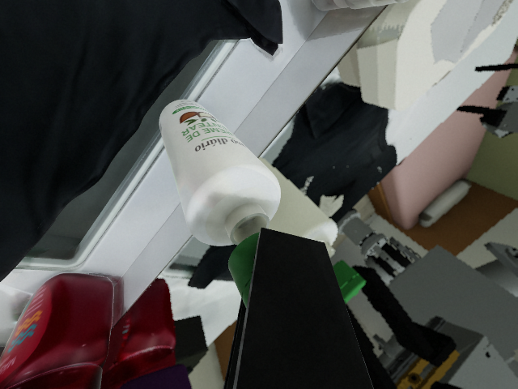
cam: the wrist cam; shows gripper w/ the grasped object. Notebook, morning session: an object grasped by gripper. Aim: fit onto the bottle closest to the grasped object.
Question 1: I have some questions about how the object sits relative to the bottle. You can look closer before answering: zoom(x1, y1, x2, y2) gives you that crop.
zoom(190, 180, 290, 280)
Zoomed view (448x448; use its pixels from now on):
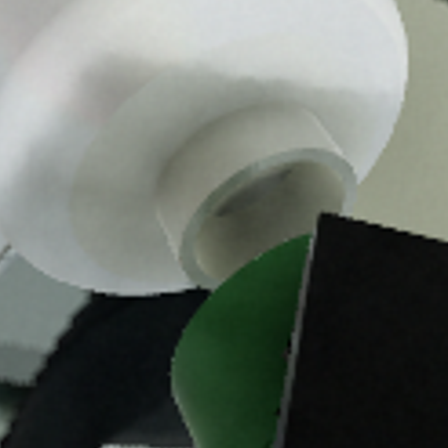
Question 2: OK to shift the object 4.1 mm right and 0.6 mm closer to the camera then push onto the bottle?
Not yet. Tilt the object's rear end 2.6° left and 4.2° farther from the camera, pivoting on its leading end. Then make that move, and guide it straight on.
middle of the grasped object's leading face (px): (295, 328)
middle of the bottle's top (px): (273, 224)
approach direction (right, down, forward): [-0.45, -0.57, 0.69]
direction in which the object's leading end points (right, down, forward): [-0.47, -0.50, 0.73]
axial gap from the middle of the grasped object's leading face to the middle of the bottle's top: 14.5 mm
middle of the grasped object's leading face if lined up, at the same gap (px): (323, 308)
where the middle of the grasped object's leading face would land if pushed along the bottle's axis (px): (247, 242)
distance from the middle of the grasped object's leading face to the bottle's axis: 4.2 mm
